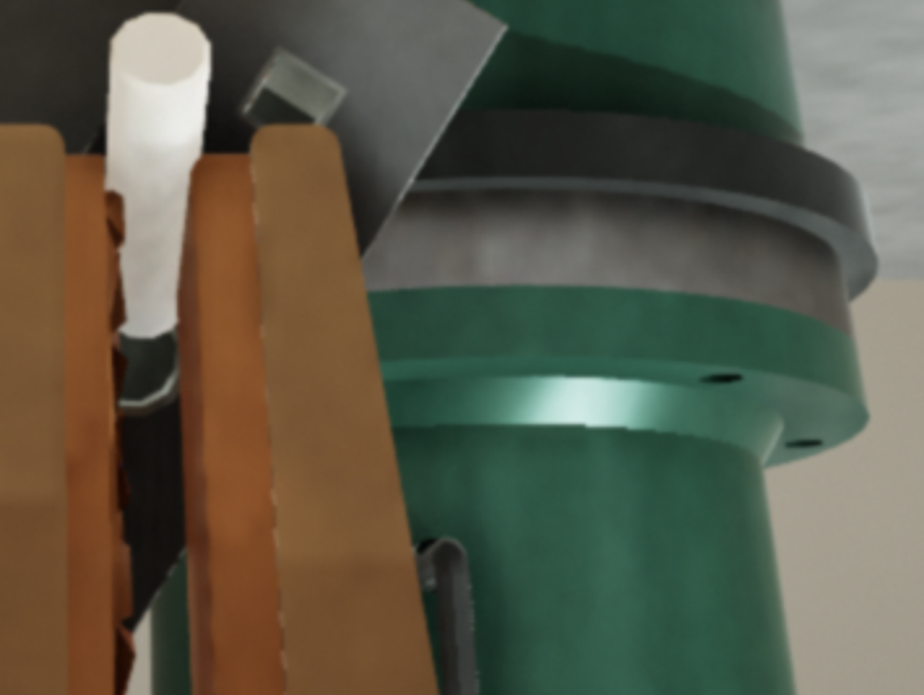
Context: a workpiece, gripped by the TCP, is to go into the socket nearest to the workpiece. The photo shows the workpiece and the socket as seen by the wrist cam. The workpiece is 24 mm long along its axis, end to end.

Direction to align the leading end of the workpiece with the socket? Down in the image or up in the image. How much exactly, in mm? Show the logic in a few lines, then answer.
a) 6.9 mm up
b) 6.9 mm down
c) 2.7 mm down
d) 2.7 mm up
Leading end at (142, 302), socket at (131, 353)
Gap along the axis ≈ 7.0 mm
Pushed straight in, it lands at (140, 305)
Its miss has a component of 47.5 px up in the image
Scale that way ≈ 17.46 px/mm
Offset = 47.5 / 17.46 = 2.7 mm
Final answer: c
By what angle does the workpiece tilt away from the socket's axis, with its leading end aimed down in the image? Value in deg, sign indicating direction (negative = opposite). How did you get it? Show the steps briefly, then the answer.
Leading end at (142, 302)
20 mm back along its center line: (157, 93)
If it were straight, that would be at (147, 290)
The difference has a component of 201.0 px up in the image
At about 21.54 px/mm, that's 201.0 / 21.54 = 9.3 mm
Its rear end leans asin(9.3 / 20) = 28° that way, so its leading end points down in the image
Final answer: 28
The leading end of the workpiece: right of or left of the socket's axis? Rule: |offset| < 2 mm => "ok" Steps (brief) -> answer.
Leading end at (142, 302), socket at (131, 353)
Gap along the axis ≈ 7.0 mm
Pushed straight in, it lands at (140, 305)
Its miss has a component of 9.4 px right
Scale that way ≈ 17.03 px/mm
Offset = 9.4 / 17.03 = 0.6 mm
Final answer: ok
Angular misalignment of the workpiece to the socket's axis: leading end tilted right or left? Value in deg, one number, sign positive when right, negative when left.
-2
